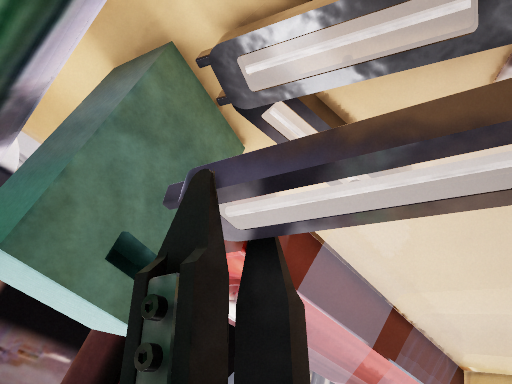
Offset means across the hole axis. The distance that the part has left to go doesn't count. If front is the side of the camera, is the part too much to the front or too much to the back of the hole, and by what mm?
Too much to the front, 4.1 mm.
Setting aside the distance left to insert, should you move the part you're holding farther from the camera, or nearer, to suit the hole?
Farther
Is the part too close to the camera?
Yes.
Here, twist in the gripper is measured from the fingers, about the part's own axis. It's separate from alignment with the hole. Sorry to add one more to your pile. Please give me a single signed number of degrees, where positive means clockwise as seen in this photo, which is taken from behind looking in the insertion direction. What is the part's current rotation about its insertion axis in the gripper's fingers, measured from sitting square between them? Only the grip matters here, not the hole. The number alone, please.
8.2
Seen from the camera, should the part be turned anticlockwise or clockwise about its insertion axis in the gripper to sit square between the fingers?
Anticlockwise
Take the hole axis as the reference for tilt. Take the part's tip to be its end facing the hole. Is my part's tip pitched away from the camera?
No.
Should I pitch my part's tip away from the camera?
Yes.
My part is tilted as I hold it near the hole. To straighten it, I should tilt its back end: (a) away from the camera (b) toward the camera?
b
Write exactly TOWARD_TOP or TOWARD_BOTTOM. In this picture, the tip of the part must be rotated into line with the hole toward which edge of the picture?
TOWARD_TOP
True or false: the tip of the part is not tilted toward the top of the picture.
True
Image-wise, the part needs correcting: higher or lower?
Lower
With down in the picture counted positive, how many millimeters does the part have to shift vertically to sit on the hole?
20.5 mm
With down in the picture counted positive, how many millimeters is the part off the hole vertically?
-20.5 mm
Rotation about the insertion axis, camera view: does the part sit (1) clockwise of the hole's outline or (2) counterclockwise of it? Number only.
2
